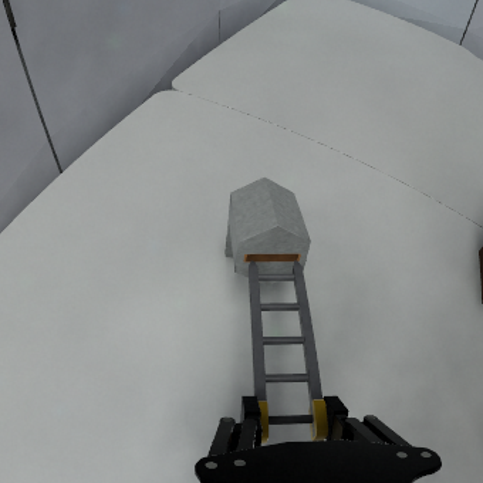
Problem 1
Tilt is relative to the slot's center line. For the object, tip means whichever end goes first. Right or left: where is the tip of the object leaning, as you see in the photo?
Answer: right

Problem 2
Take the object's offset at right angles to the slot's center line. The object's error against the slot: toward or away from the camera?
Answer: Toward

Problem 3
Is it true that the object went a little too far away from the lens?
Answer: No

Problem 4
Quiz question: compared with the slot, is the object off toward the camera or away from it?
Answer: Toward it
